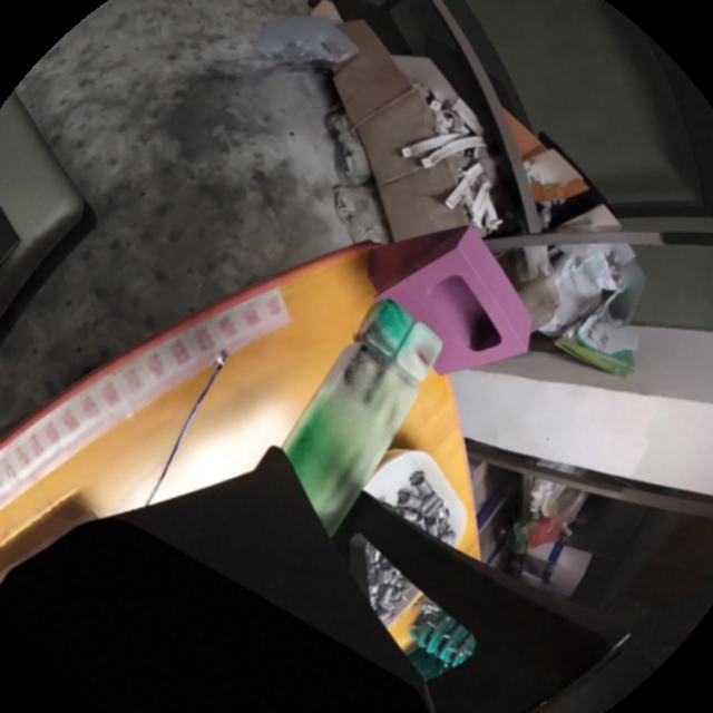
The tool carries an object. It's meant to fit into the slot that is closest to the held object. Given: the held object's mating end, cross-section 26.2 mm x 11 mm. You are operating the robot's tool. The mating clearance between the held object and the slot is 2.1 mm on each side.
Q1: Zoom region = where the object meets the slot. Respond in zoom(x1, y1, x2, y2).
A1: zoom(240, 210, 600, 570)
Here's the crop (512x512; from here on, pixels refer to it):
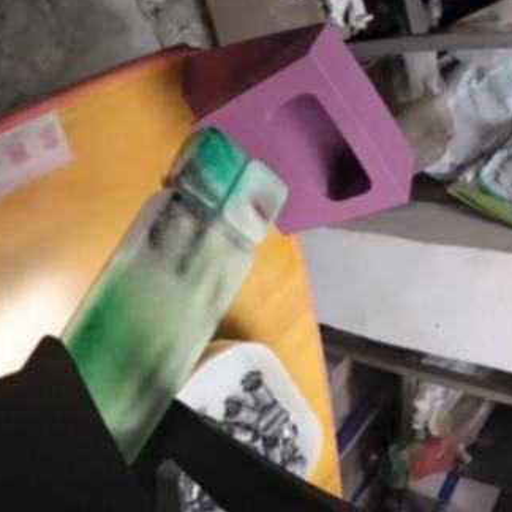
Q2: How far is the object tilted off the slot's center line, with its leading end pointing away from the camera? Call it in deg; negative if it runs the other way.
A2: -20
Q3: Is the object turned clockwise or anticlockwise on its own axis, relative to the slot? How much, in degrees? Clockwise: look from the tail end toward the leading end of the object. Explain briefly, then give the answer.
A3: Across its leading end, its midline runs from [206, 123] to [280, 188]
Matched to the slot, that would run from [207, 123] to [279, 188]
So it's rolled about 2° anticlockwise
Answer: anticlockwise, 2°
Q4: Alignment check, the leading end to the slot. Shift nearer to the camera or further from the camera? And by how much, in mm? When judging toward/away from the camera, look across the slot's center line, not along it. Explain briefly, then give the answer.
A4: Leading end at [245, 157], slot at [321, 151]
Gap along the axis ≈ 10.5 mm
Pushed straight in, it lands at [261, 132]
Its miss has a component of 12.9 px further from the camera
Scale that way ≈ 3.13 px/mm
Offset = 12.9 / 3.13 = 4.1 mm
Answer: nearer, 4.1 mm
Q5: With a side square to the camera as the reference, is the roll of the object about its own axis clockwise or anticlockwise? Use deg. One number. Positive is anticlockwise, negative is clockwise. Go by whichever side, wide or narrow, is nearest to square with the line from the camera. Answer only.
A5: -24
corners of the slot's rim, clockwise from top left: [261, 114], [310, 88], [378, 189], [329, 204]
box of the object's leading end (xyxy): [198, 121, 288, 189]
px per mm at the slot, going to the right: 4.1
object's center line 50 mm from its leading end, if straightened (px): [125, 335]
